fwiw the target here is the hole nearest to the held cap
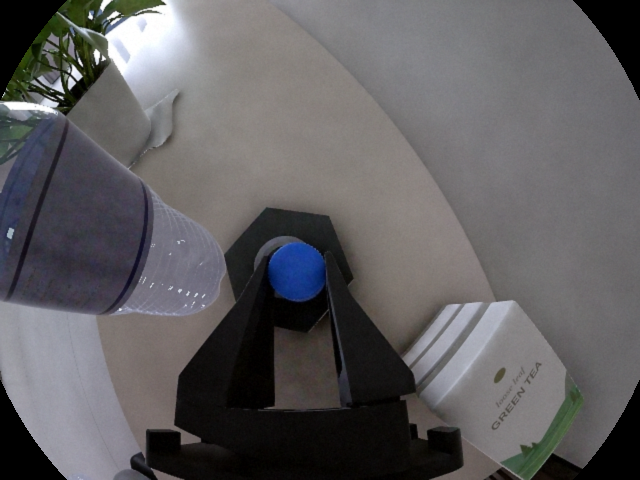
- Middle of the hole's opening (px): [284, 266]
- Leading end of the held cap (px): [298, 274]
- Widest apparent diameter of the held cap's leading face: 55 px
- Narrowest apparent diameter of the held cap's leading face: 54 px
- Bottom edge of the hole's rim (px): [283, 292]
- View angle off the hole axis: 16°
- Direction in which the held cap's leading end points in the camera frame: [0.01, 0.29, 0.96]
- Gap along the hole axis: 10 mm
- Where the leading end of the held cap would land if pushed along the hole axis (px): [301, 276]
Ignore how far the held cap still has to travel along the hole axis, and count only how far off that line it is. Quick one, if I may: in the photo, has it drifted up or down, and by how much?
Down, 6 mm
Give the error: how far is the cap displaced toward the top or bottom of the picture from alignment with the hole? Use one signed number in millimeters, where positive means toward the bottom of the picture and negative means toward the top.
+6 mm
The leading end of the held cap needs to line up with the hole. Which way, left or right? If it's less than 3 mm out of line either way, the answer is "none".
Left
